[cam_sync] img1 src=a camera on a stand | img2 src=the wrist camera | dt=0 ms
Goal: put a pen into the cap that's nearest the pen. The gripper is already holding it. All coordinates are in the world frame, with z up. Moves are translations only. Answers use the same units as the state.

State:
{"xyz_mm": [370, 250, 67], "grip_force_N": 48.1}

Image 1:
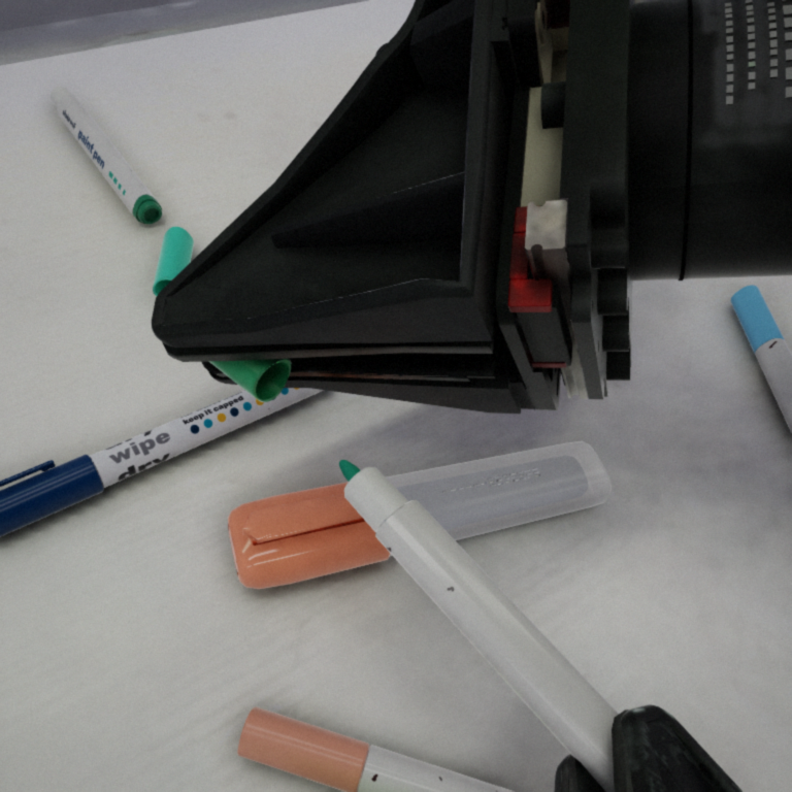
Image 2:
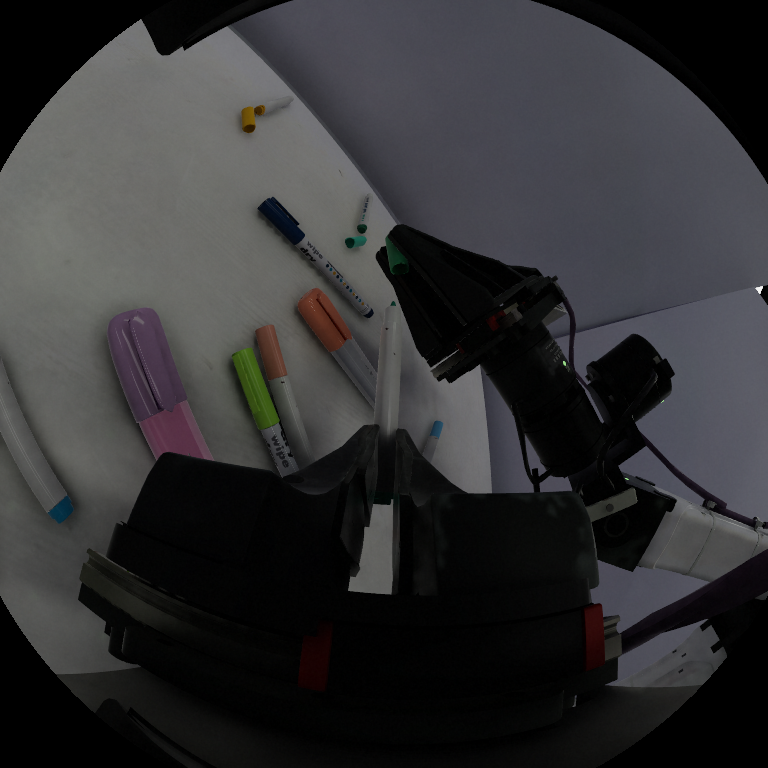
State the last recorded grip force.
48.1 N
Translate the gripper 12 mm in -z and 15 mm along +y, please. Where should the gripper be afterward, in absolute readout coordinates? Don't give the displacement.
[370, 265, 55]
